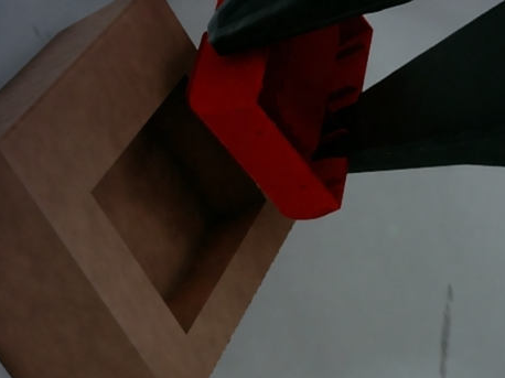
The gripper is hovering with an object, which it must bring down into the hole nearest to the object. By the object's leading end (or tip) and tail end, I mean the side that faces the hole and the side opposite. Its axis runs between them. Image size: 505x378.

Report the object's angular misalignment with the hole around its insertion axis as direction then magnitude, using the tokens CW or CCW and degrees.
CCW 16
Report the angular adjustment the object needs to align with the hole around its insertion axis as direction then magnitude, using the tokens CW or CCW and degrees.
CW 16
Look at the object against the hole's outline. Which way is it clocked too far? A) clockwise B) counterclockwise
B
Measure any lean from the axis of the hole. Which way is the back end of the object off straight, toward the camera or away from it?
Toward the camera, by 3°.
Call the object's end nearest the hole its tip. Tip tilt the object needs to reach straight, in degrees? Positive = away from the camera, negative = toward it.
-3°
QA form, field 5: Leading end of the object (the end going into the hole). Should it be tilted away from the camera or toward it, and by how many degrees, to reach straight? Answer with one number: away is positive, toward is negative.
-3°
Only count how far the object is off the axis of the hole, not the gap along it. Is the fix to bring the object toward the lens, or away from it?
Toward the lens, 24 mm.
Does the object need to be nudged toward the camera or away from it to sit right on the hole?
Toward it
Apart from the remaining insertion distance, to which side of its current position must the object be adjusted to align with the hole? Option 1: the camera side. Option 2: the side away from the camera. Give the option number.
1
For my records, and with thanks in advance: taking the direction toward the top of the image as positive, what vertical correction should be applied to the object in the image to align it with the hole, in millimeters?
-13 mm
